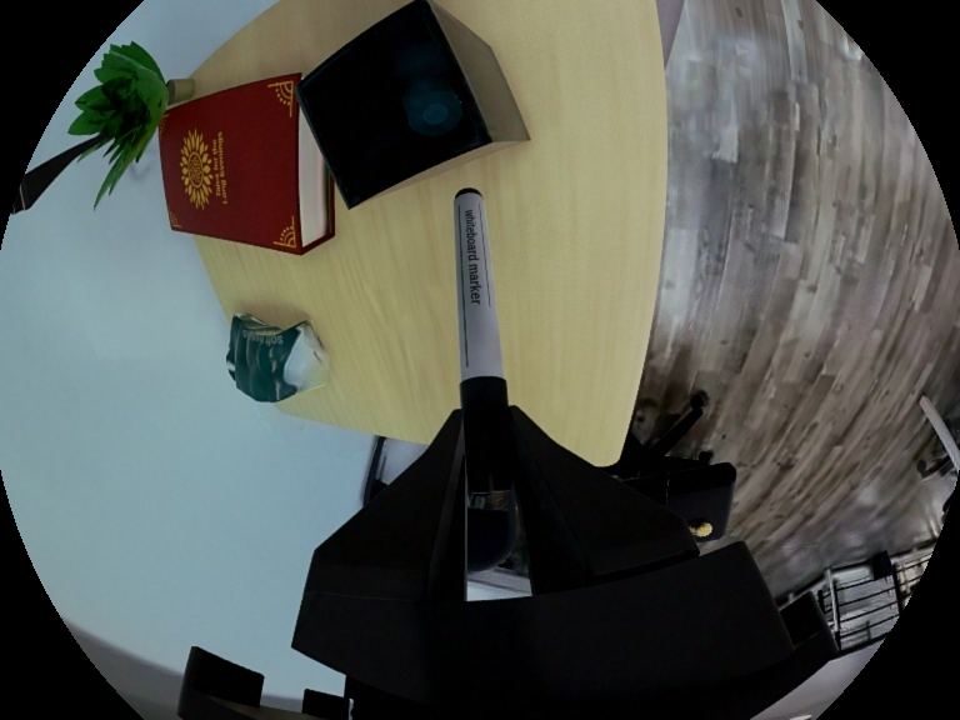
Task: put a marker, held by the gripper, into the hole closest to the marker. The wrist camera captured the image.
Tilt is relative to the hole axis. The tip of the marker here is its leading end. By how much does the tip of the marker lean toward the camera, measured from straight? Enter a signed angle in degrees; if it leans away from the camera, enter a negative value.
-7°
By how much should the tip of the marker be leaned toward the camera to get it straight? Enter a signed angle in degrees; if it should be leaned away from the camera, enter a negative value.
7°
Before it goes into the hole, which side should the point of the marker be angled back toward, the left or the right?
It should be angled back toward the left.
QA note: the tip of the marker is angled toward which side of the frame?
Right
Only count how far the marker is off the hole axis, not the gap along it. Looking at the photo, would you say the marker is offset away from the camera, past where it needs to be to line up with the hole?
Yes
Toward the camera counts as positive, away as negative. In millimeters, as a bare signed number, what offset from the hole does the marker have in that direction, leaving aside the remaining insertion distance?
-6
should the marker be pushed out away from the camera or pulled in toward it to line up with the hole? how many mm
pulled in toward the camera, 6 mm
